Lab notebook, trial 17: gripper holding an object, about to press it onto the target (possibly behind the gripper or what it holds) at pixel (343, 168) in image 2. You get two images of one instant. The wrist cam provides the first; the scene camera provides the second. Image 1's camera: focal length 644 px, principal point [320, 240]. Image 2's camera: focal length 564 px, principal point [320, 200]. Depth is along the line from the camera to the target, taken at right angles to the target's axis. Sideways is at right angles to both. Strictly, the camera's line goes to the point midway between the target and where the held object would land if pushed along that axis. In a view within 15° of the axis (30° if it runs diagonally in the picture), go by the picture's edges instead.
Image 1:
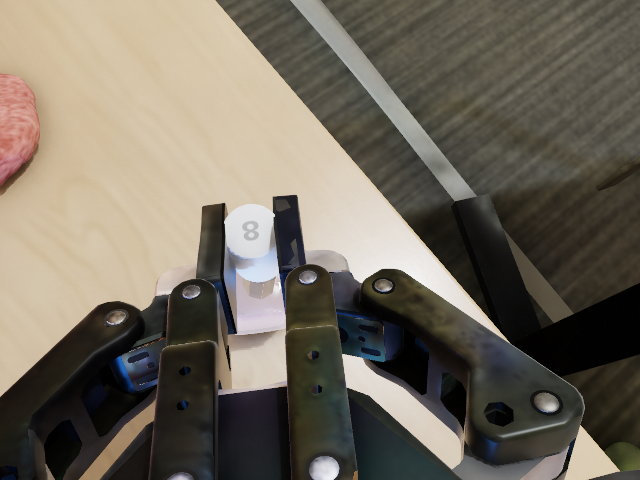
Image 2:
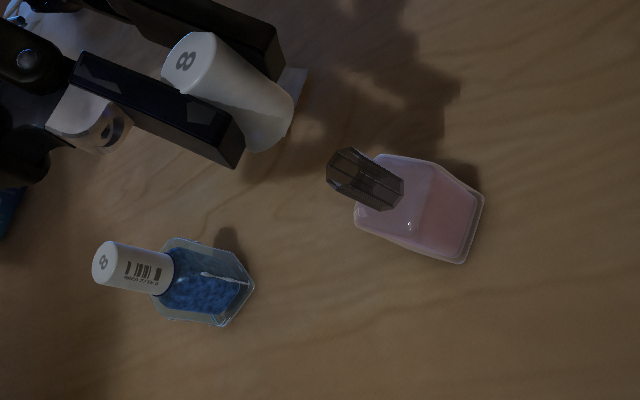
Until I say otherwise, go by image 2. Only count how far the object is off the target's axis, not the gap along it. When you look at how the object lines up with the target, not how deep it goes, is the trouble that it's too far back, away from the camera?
Yes
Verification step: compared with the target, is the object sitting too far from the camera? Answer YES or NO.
YES
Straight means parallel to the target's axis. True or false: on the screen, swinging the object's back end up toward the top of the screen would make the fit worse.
True
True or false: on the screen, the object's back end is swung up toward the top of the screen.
True
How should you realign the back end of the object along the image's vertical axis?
Tilt it down
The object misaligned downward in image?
No
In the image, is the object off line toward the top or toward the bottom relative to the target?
Toward the top
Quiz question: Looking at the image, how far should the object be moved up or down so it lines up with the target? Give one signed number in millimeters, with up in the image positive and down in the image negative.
-1.2 mm
